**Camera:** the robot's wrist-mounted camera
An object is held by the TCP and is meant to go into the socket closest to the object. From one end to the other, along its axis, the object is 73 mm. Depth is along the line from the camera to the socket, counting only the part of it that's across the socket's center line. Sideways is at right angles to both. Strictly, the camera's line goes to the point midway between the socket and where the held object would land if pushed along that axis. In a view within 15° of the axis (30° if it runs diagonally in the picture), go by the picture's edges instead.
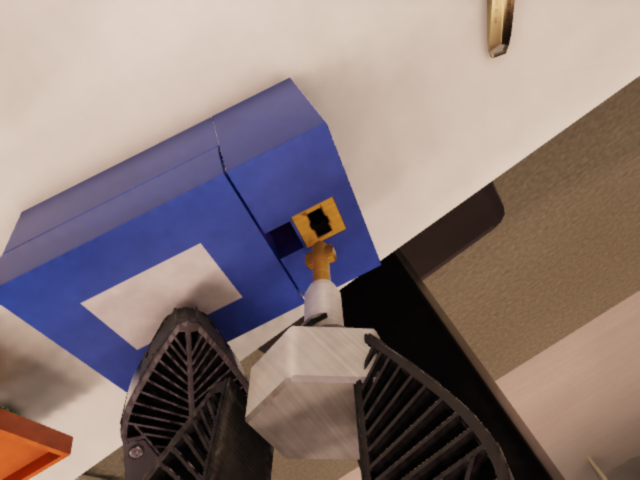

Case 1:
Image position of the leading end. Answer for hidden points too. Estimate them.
(319, 243)
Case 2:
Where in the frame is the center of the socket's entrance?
(319, 223)
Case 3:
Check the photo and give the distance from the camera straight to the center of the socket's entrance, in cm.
16.9 cm
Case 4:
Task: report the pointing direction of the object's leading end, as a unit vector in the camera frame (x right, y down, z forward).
[-0.03, -0.60, 0.80]
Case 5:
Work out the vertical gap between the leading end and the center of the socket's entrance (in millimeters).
9.7
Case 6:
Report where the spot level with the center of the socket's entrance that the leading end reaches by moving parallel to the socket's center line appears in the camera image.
(312, 228)
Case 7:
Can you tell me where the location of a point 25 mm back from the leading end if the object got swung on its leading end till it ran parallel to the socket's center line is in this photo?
(341, 287)
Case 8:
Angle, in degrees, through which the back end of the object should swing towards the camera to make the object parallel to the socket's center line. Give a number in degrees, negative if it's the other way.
-6
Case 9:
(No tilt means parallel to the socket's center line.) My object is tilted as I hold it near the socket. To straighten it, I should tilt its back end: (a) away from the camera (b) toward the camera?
a
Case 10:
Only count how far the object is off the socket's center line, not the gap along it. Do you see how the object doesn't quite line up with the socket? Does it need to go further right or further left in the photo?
It needs to go further right.
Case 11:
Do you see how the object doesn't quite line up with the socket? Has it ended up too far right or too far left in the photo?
It's ended up too far left.
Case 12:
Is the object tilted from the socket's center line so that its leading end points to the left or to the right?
right
